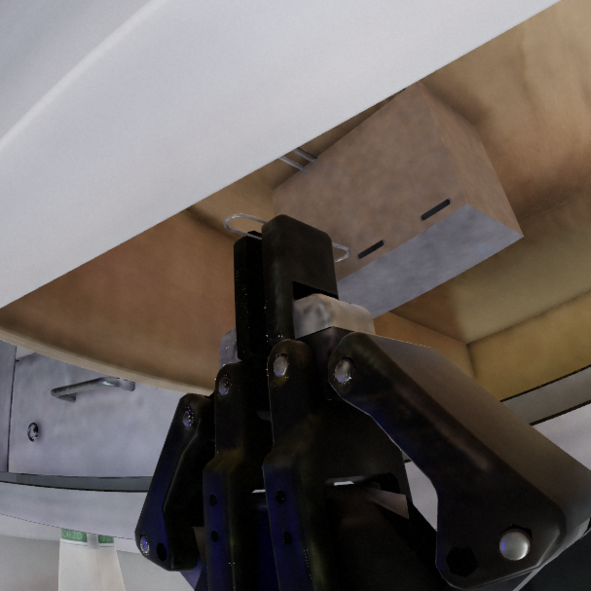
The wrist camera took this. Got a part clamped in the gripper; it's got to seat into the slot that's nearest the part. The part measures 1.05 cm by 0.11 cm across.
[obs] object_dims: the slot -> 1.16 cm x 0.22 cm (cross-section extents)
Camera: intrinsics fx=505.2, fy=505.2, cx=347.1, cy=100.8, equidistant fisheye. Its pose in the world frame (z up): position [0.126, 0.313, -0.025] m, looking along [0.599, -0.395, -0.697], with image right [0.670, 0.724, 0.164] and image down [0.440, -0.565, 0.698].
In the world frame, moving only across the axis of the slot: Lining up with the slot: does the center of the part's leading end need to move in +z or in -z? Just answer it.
-z

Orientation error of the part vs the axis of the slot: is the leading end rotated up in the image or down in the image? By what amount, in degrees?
Up, 2.1°

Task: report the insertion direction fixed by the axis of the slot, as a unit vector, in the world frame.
[1.00, 0.00, 0.00]

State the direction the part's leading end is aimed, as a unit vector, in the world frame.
[1.00, -0.01, -0.05]

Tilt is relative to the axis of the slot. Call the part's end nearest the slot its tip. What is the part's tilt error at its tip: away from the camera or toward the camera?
The tip is off by 2.2° away from the camera.

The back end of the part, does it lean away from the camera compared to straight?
No
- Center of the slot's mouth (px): (370, 249)
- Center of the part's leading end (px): (345, 257)
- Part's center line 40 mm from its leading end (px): (251, 228)
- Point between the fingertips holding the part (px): (280, 235)
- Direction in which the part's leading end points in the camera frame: [0.66, 0.41, 0.64]
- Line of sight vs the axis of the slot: 43.1°
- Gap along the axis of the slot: 9.9 mm
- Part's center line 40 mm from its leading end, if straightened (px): (250, 222)
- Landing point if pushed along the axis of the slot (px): (365, 264)
